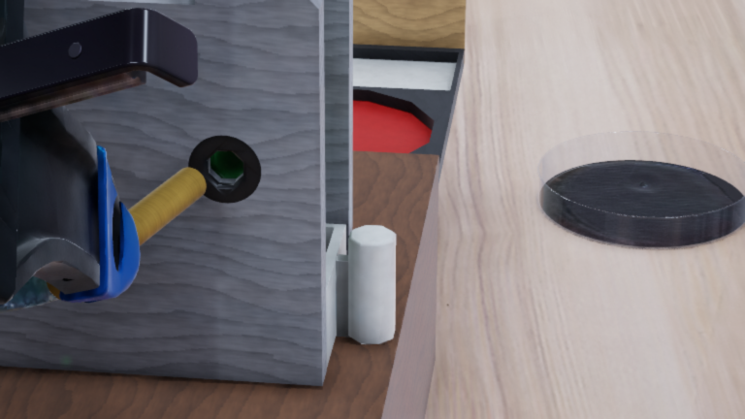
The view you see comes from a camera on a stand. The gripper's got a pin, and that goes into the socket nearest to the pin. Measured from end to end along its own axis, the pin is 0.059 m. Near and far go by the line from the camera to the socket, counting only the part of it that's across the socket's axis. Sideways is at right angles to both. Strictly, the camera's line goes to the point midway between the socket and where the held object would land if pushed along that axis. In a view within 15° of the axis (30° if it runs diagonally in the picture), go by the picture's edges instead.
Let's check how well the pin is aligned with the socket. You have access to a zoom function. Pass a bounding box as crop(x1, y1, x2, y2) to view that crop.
crop(110, 70, 270, 230)
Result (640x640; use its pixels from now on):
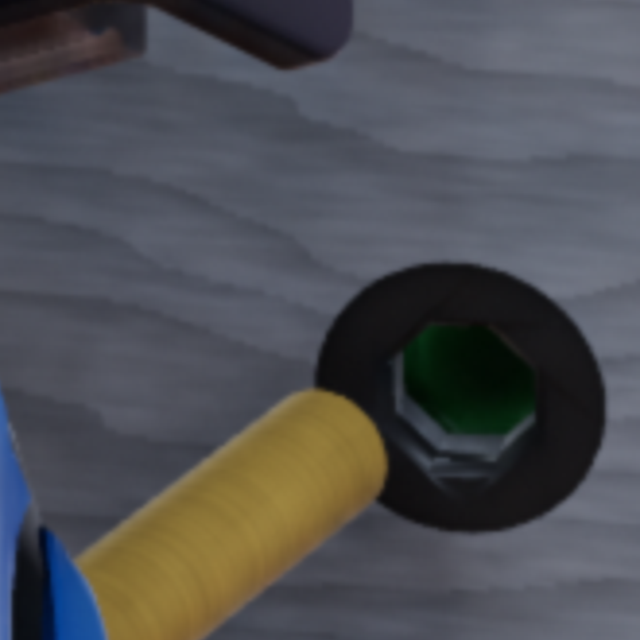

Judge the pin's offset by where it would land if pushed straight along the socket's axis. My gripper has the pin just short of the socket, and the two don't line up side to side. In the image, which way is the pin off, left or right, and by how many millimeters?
Left, 5.5 mm

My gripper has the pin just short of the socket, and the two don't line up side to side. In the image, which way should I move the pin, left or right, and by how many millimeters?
Right, 5.5 mm

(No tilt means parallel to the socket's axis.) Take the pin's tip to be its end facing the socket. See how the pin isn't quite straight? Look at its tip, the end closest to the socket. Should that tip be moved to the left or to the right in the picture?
Left

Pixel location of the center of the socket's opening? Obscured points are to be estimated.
(462, 397)

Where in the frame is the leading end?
(330, 449)

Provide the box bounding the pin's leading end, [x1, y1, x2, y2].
[270, 386, 391, 512]

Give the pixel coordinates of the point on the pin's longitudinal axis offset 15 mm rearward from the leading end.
(209, 544)

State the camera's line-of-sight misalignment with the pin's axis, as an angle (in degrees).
36

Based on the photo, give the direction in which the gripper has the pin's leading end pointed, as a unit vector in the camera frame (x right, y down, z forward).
[0.38, -0.37, 0.84]

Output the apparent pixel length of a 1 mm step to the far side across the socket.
14.7

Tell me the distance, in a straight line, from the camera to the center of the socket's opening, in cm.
46.5 cm

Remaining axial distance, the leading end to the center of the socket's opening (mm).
14.7 mm

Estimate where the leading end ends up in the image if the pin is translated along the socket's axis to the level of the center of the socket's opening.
(384, 349)

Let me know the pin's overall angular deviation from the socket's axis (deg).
15
